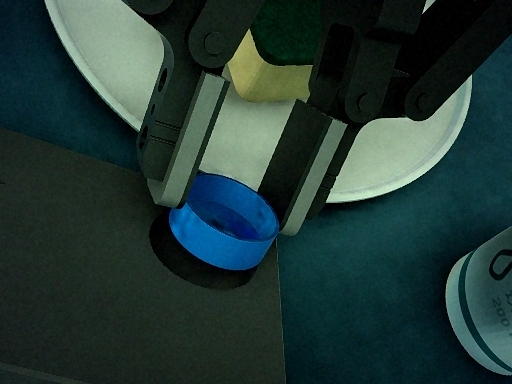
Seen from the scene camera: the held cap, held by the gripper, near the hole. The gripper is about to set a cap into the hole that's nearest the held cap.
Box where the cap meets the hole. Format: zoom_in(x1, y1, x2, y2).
zoom_in(50, 90, 310, 350)
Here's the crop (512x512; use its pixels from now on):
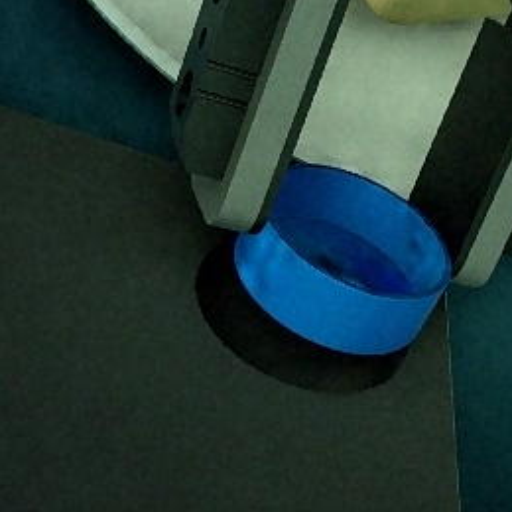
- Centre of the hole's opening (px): (305, 307)
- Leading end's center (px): (329, 282)
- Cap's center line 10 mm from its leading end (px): (357, 231)
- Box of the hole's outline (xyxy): [195, 232, 408, 393]
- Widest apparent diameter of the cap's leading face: 203 px
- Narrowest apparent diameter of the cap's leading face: 113 px
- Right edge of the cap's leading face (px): (418, 328)
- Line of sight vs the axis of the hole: 51.3°
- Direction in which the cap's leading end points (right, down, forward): [-0.43, 0.77, 0.47]
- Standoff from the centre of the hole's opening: 3 mm
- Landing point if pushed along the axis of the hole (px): (322, 295)
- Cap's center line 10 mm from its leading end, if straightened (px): (353, 232)

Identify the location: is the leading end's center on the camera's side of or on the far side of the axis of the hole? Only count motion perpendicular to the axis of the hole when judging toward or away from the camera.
Far side

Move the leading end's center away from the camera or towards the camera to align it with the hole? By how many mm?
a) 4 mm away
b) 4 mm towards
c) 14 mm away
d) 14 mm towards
b

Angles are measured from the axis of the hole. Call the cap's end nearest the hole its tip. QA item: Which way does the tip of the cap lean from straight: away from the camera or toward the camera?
The tip leans 3.2° toward the camera.

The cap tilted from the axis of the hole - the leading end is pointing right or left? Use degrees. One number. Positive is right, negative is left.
-2.2

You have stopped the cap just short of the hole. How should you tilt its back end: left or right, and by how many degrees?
Left, 2.2°
